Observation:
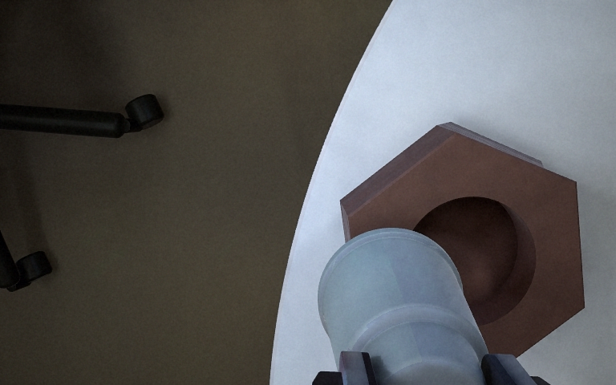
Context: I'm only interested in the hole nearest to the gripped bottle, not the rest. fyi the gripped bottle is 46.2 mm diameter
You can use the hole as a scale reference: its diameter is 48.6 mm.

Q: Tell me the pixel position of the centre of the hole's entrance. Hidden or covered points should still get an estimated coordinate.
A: (469, 263)
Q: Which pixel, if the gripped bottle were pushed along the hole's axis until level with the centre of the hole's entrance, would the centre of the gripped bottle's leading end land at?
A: (378, 274)
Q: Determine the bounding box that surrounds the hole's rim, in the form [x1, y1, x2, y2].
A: [402, 196, 535, 327]
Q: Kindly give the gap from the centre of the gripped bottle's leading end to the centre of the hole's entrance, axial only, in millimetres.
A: 22.7
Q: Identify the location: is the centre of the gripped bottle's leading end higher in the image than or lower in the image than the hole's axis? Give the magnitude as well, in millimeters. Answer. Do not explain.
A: 3.6 mm lower
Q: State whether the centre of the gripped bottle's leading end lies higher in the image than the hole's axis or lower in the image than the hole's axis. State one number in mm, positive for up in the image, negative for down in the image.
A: -3.6
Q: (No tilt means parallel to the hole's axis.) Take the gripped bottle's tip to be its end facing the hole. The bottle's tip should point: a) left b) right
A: a
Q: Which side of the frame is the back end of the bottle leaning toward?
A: Left
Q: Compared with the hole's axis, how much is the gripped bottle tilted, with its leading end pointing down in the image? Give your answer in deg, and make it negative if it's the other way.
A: -3.6
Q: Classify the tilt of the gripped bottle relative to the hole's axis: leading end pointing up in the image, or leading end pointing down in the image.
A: Up
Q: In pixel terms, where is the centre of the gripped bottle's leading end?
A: (388, 295)
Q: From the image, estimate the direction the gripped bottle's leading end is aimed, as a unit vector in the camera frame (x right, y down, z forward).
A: [-0.02, -0.24, 0.97]
